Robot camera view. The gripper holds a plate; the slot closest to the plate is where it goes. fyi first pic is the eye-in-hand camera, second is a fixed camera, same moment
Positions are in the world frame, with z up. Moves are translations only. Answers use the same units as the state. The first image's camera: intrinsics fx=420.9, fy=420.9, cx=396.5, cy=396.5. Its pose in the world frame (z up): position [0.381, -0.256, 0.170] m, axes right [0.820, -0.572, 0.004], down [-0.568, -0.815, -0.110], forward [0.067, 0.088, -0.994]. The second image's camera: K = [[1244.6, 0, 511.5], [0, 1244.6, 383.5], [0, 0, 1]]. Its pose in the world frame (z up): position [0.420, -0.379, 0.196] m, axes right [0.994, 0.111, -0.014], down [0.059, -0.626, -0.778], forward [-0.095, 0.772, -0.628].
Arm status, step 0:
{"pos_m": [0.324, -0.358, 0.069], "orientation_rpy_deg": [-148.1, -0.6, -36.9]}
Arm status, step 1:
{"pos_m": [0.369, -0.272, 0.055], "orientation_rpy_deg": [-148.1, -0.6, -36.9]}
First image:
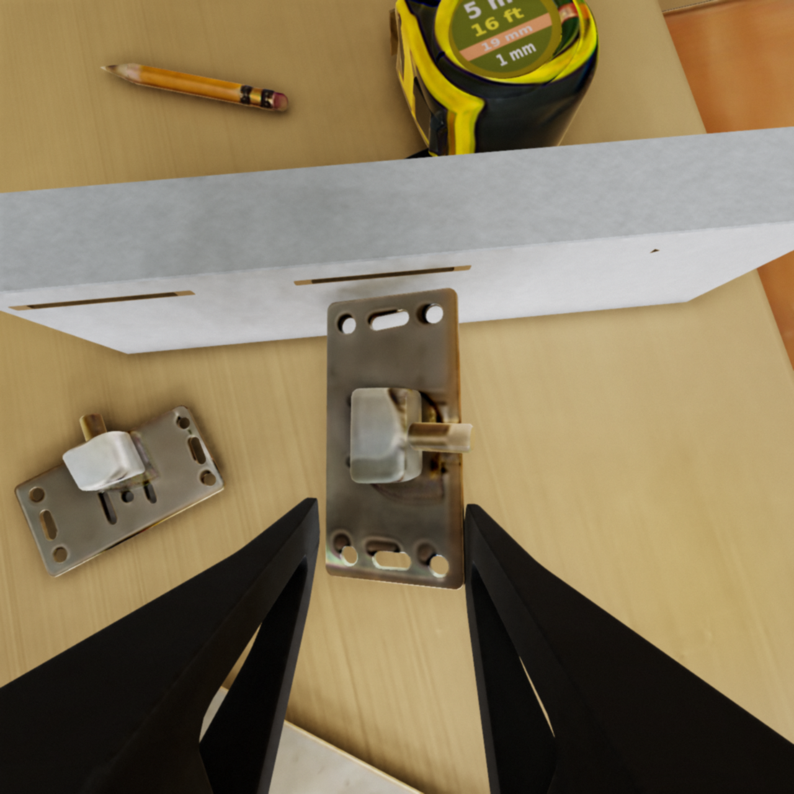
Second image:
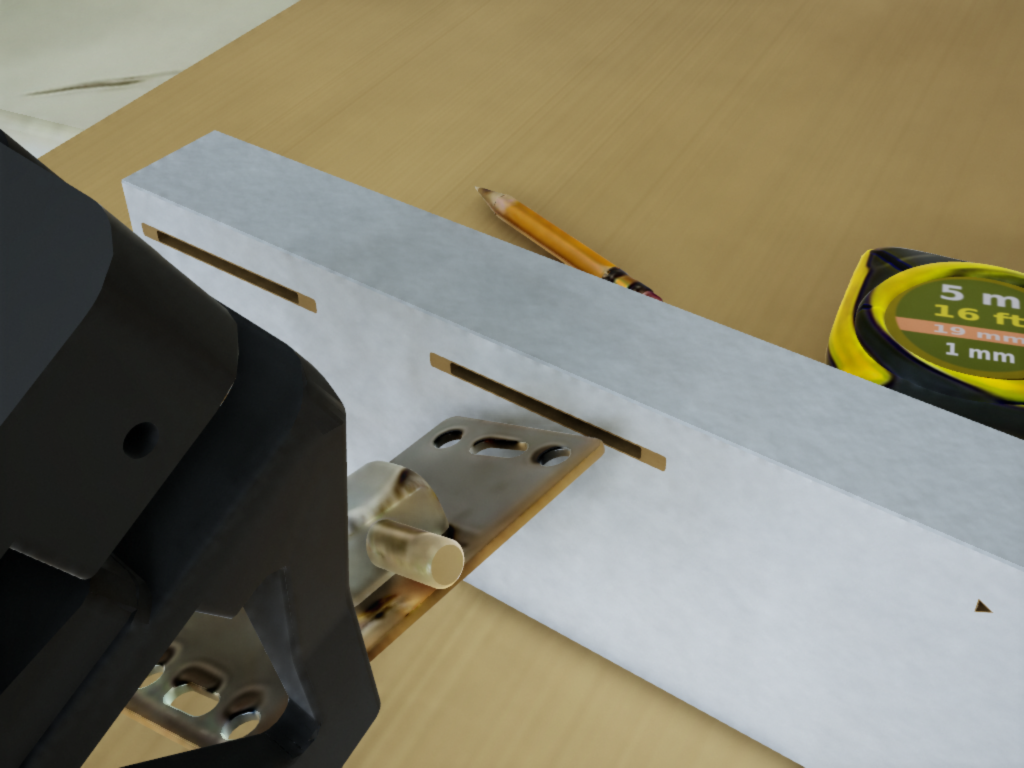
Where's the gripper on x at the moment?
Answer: 0.369 m

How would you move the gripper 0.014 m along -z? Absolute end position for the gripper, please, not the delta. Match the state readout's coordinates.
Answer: [0.369, -0.272, 0.041]
